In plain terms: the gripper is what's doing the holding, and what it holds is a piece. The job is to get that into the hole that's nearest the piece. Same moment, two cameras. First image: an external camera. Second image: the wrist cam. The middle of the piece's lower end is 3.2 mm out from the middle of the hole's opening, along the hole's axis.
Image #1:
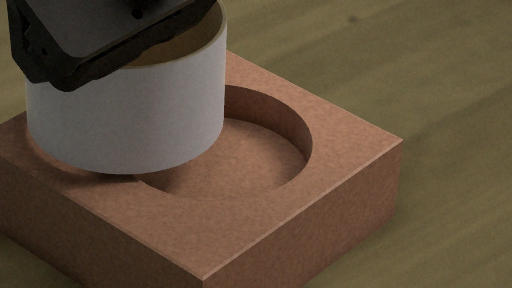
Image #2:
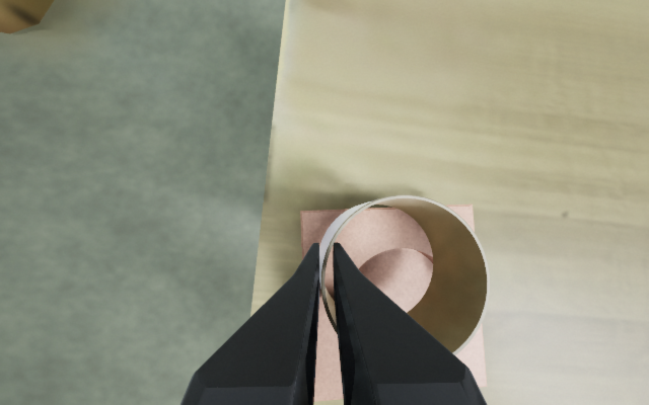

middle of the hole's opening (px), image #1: (212, 138)
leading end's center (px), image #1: (125, 116)
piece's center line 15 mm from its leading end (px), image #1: (125, 85)
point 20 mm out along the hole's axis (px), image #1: (214, 98)
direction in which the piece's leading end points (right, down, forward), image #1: [-0.04, 0.82, 0.57]
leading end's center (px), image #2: (377, 261)
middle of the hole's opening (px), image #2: (403, 308)
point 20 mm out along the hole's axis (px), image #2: (416, 322)
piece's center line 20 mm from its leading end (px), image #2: (387, 267)
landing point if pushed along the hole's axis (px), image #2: (376, 260)
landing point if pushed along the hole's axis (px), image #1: (125, 123)

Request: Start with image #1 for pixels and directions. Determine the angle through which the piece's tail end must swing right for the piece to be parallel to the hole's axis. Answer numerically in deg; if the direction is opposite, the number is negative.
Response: 0

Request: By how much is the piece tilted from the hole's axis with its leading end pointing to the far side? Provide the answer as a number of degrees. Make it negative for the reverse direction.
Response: -1

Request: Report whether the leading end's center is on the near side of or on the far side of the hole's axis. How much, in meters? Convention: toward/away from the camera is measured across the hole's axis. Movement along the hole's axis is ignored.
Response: 0.0101 m to the far side

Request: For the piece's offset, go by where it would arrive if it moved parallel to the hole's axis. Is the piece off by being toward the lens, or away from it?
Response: Away from the lens, 10.1 mm.
